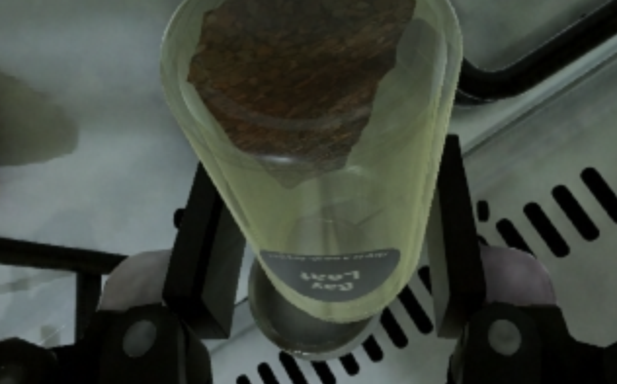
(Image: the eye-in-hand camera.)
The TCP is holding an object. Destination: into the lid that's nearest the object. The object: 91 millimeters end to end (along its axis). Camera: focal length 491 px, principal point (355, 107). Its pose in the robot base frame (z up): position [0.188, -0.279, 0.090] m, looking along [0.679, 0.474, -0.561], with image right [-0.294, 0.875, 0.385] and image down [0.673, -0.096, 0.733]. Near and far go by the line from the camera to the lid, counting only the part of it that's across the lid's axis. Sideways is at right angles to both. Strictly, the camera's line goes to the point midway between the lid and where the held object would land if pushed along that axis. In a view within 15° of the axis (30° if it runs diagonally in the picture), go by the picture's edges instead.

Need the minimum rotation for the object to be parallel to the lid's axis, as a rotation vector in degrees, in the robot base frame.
[0, -1, 5]

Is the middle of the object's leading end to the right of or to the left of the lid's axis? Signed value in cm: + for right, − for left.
1.12

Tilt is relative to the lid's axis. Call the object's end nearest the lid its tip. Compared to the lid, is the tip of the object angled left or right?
Left.

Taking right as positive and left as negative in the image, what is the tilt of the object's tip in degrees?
-4.4°

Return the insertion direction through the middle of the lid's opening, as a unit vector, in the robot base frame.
[0.90, 0.43, 0.01]

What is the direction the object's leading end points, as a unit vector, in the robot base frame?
[0.93, 0.36, -0.01]
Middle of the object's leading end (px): (343, 252)
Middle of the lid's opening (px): (314, 278)
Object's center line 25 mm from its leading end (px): (338, 217)
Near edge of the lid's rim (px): (343, 336)
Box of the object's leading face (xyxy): [277, 192, 409, 322]
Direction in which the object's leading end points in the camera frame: [0.04, 0.58, 0.81]
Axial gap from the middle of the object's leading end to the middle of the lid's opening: 1.70 cm
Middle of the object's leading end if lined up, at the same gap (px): (303, 261)
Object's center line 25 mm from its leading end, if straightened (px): (330, 219)
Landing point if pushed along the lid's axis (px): (351, 270)
